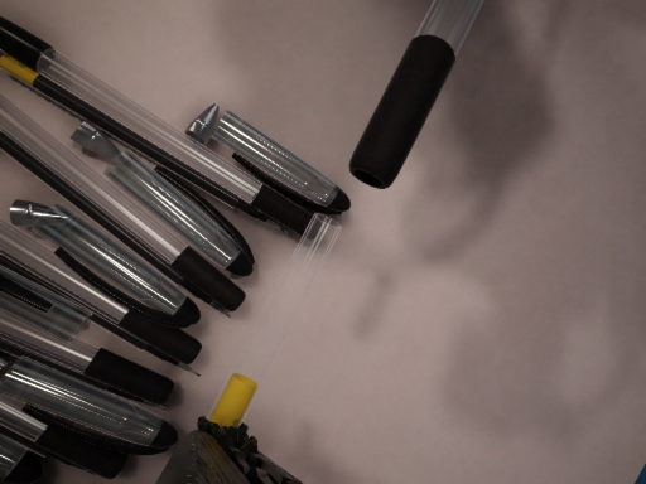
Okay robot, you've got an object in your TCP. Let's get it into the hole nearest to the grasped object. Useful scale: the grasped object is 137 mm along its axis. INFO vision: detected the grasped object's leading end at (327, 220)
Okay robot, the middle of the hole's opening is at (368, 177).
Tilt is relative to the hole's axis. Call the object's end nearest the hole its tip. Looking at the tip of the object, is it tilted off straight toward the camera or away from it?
Away
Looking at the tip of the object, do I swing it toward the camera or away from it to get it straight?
Toward
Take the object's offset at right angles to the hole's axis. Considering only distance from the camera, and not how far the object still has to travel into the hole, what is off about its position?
It is too close to the camera
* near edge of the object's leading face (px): (329, 217)
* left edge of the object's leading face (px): (314, 213)
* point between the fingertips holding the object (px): (196, 466)
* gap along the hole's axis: 1.09 cm
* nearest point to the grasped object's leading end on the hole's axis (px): (342, 229)
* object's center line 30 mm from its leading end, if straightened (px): (251, 368)
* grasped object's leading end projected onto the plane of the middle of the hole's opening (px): (354, 168)
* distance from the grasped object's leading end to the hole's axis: 0.35 cm
